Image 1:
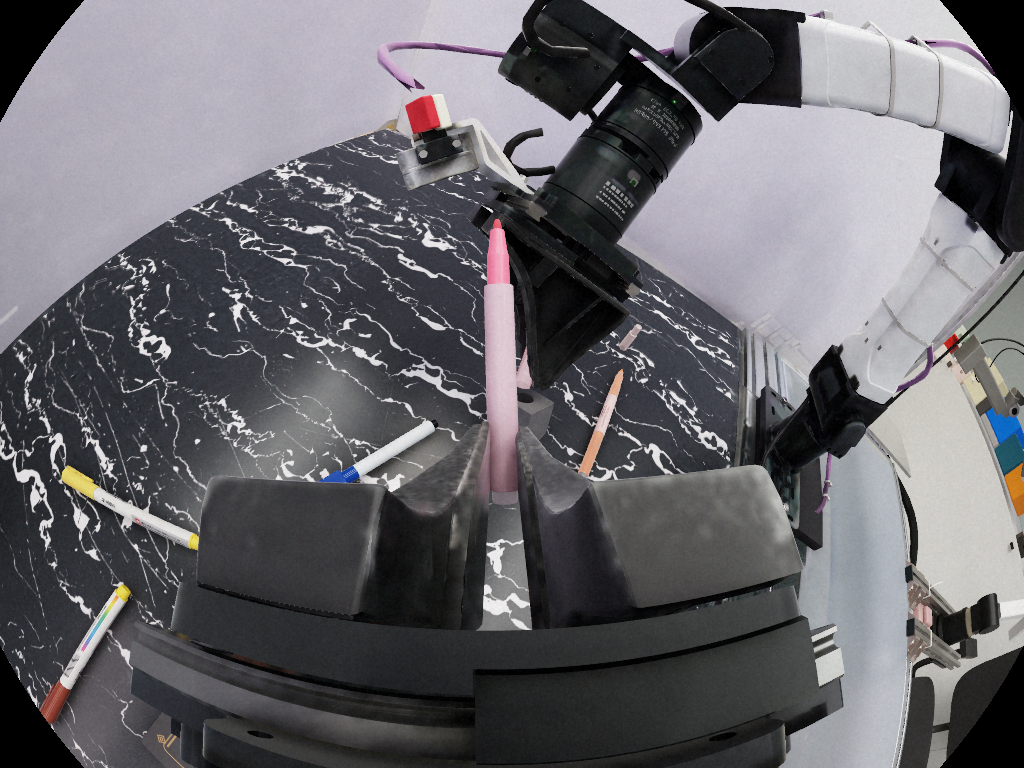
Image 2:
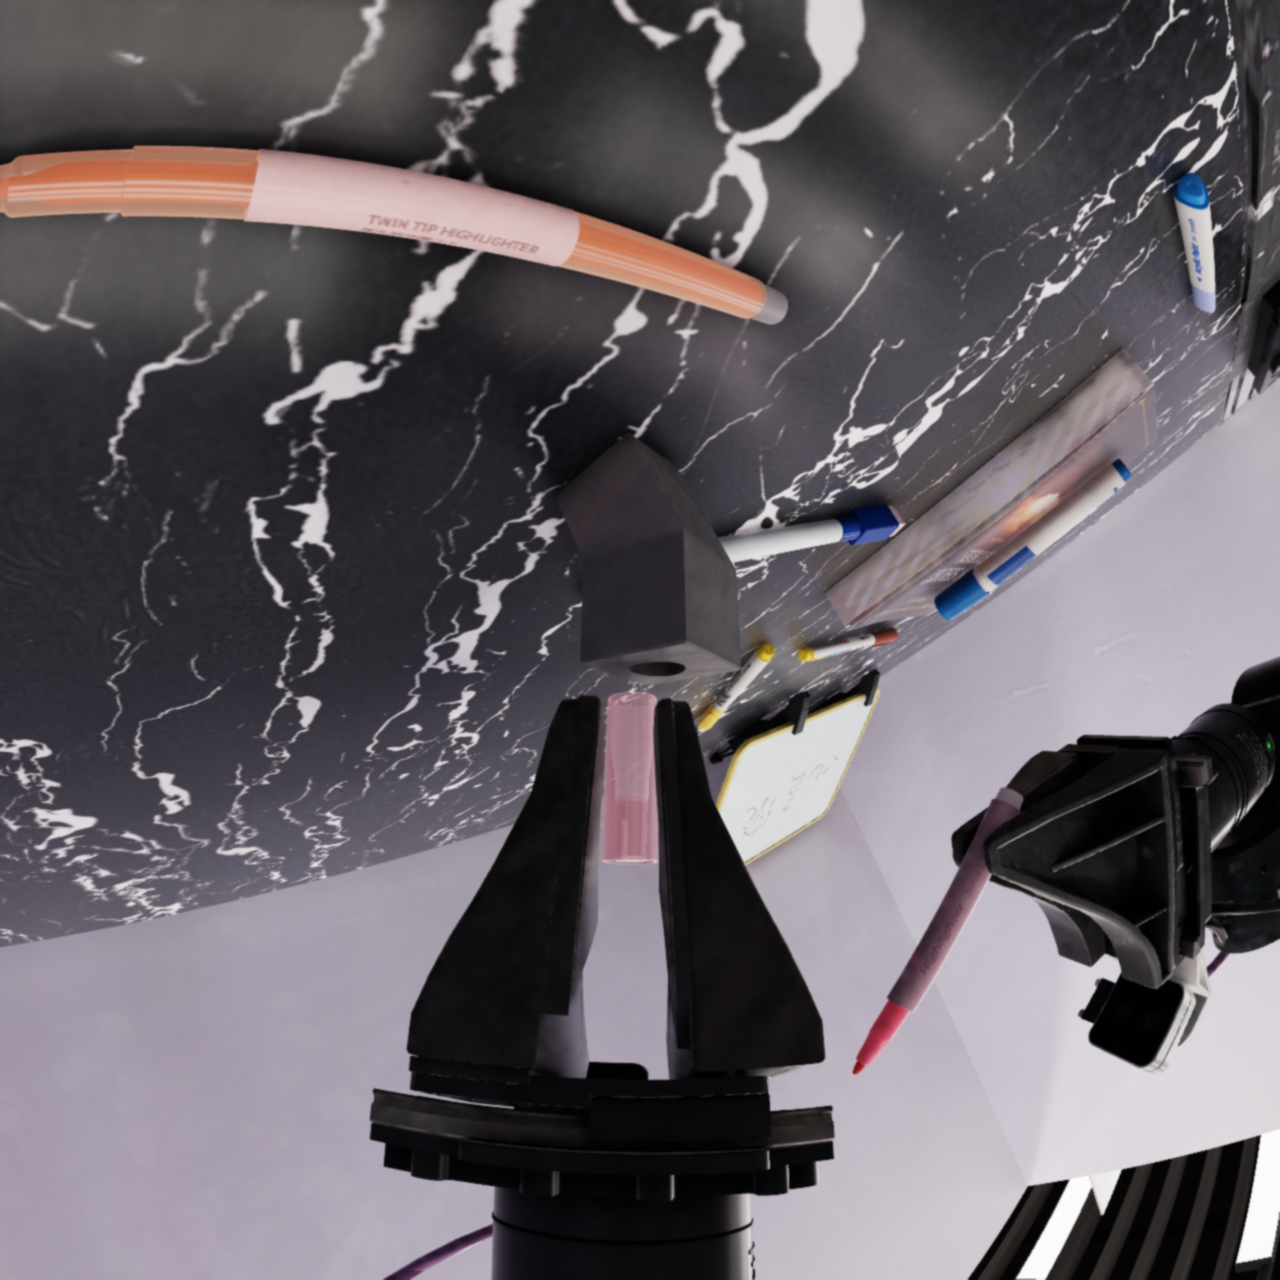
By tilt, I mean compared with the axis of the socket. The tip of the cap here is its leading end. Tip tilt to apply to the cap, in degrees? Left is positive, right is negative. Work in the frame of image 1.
-6°
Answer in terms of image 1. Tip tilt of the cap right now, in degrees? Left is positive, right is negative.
+6°
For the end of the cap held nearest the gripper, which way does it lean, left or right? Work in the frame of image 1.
right
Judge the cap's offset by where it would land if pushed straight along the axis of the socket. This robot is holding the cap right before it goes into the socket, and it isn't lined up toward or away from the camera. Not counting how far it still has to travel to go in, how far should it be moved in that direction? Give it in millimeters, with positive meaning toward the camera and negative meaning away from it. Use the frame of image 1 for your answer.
+5 mm
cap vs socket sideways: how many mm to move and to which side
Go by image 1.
4 mm, right
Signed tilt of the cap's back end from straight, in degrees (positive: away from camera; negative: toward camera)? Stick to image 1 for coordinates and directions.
+3°
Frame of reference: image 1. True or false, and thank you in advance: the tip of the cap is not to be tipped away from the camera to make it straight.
False
